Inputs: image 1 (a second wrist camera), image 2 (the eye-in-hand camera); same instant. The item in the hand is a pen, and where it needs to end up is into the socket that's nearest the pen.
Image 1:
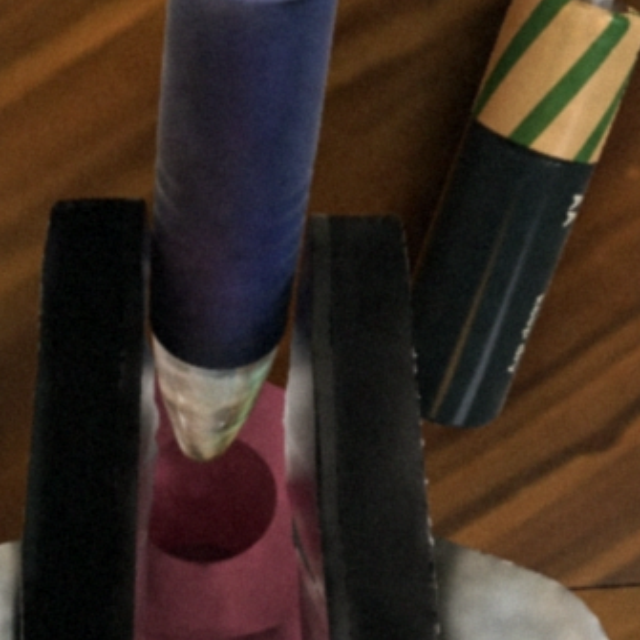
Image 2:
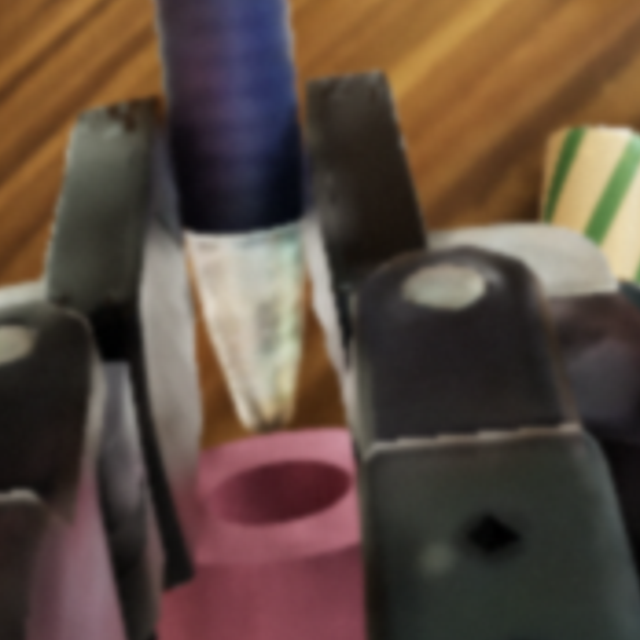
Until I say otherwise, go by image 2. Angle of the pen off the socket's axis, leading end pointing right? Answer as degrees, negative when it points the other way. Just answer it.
-1

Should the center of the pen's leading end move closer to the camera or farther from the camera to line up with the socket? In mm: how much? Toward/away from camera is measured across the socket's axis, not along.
Closer, 1.7 mm

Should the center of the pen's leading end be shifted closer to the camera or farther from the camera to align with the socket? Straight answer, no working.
Closer

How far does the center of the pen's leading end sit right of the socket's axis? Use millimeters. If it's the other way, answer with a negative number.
-0.2

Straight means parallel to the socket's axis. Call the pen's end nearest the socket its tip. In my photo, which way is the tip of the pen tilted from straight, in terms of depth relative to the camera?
Away from the camera
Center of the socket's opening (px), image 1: [204, 495]
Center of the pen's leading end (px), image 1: [203, 443]
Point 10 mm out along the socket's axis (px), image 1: [208, 423]
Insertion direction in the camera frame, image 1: [-0.04, 0.75, 0.66]
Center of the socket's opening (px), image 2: [279, 491]
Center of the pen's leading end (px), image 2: [268, 426]
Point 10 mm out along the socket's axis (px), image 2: [263, 376]
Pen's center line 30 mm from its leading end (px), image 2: [229, 84]
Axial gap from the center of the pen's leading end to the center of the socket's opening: 5.1 mm
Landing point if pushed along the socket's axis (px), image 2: [276, 484]
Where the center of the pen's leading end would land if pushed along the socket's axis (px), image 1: [201, 479]

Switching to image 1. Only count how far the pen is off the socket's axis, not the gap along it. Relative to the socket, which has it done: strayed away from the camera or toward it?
away

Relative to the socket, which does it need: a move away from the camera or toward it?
toward
